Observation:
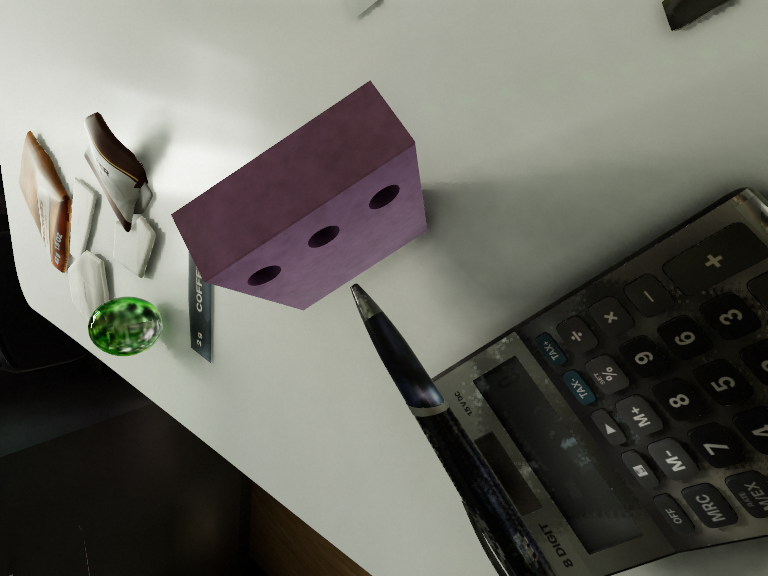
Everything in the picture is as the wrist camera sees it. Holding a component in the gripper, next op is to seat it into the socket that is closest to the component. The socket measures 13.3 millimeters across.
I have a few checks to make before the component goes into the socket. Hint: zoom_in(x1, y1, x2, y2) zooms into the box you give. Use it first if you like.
zoom_in(260, 210, 450, 400)
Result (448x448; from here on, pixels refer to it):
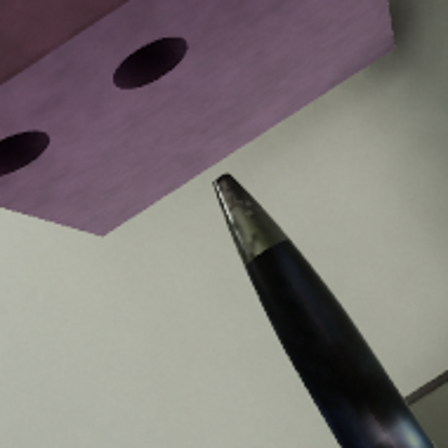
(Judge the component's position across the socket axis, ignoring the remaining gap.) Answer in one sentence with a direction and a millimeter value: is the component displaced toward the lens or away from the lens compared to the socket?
It is displaced 5 mm away from the lens.
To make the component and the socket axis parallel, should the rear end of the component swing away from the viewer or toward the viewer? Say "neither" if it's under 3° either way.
neither
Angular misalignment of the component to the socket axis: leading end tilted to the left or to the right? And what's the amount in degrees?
Left, 1°
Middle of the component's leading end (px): (221, 178)
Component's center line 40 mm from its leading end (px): (357, 399)
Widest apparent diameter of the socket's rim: 84 px
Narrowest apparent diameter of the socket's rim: 36 px
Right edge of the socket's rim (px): (187, 42)
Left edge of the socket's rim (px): (114, 84)
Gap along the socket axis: 21 mm
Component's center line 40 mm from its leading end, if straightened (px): (355, 400)
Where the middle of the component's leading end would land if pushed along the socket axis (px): (157, 73)
